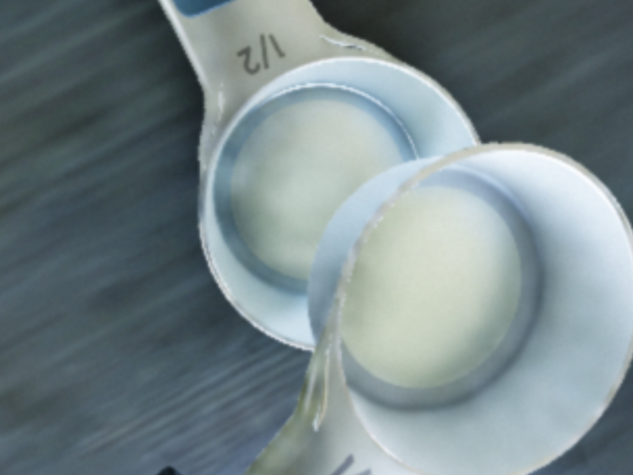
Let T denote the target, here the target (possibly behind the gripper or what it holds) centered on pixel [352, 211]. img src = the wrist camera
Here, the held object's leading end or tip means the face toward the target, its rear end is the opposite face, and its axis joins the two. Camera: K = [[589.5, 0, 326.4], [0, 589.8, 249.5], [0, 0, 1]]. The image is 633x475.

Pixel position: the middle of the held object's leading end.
(430, 288)
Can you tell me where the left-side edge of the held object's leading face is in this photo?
(305, 299)
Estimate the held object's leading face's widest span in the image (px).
257 px
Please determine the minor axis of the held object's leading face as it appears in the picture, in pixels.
227 px
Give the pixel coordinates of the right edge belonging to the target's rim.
(485, 206)
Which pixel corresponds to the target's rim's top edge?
(354, 59)
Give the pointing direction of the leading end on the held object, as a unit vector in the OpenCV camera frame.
[-0.29, -0.16, 0.95]
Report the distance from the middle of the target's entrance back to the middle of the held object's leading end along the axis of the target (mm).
26 mm
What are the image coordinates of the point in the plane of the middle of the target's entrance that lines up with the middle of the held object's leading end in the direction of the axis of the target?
(388, 258)
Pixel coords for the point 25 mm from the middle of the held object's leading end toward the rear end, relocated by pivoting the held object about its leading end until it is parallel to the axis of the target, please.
(489, 331)
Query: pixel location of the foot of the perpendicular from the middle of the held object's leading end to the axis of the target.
(388, 232)
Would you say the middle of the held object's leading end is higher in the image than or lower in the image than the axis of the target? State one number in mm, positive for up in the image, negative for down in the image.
-12
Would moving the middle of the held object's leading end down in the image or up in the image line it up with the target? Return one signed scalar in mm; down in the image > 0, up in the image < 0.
-12
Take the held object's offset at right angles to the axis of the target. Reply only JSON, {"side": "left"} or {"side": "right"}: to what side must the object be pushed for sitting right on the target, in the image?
{"side": "left"}
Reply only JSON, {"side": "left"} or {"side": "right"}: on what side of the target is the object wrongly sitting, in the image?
{"side": "right"}
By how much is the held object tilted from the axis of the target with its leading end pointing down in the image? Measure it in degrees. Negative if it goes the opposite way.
3.8
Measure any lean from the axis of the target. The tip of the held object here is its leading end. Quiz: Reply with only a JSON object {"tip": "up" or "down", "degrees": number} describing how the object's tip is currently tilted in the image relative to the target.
{"tip": "down", "degrees": 3.8}
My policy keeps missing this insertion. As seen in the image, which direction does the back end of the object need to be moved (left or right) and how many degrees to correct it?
Left, 3.1 degrees
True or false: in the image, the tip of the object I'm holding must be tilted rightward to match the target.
True
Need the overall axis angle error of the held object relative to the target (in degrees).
4.9°
